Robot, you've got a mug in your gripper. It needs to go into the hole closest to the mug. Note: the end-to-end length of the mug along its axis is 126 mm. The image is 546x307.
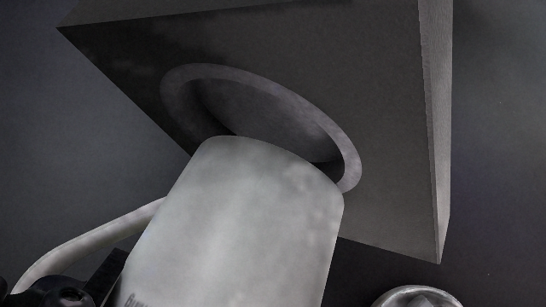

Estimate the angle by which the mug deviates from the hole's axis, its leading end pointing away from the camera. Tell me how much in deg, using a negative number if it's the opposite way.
1

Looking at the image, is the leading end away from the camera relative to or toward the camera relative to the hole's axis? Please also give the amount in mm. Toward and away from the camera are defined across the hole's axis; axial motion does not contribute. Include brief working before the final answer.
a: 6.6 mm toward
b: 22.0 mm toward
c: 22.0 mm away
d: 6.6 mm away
Leading end at [271, 178], hole at [257, 143]
Gap along the axis ≈ 3.4 mm
Pushed straight in, it lands at [274, 172]
Its miss has a component of 19.4 px away from the camera
Scale that way ≈ 0.88 px/mm
Offset = 19.4 / 0.88 = 22.0 mm
So: c

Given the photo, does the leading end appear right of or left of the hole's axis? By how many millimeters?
Right, 11.9 mm
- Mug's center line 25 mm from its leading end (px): [250, 228]
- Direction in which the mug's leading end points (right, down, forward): [0.36, -0.84, 0.41]
